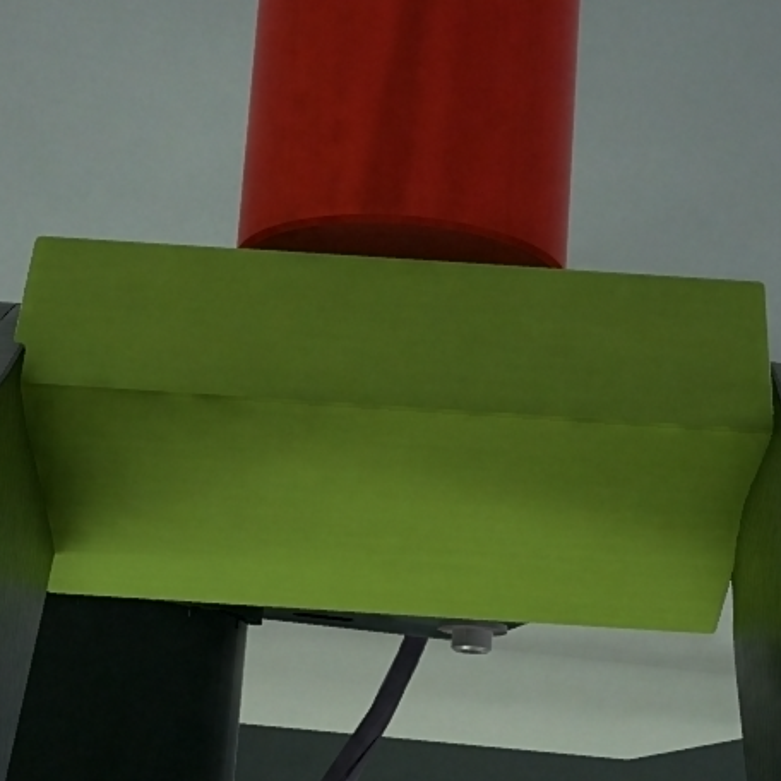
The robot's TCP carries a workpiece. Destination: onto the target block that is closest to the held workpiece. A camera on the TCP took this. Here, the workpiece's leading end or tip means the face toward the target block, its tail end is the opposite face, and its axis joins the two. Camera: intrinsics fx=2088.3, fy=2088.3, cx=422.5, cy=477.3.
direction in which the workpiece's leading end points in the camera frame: [0.05, -0.81, 0.59]
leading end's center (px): (395, 372)
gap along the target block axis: 7 mm
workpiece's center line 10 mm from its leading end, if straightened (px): (386, 505)
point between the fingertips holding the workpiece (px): (396, 334)
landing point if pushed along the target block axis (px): (402, 278)

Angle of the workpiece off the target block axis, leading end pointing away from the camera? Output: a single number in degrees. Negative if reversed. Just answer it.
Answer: 23

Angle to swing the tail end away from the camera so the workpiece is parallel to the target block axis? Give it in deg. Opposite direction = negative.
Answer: 23
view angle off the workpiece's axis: 51°
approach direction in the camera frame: [0.07, -0.97, 0.22]
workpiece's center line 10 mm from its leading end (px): (387, 482)

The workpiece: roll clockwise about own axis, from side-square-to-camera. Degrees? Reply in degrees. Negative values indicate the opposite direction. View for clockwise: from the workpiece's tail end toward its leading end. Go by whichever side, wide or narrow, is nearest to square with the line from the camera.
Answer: -1
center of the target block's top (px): (400, 277)
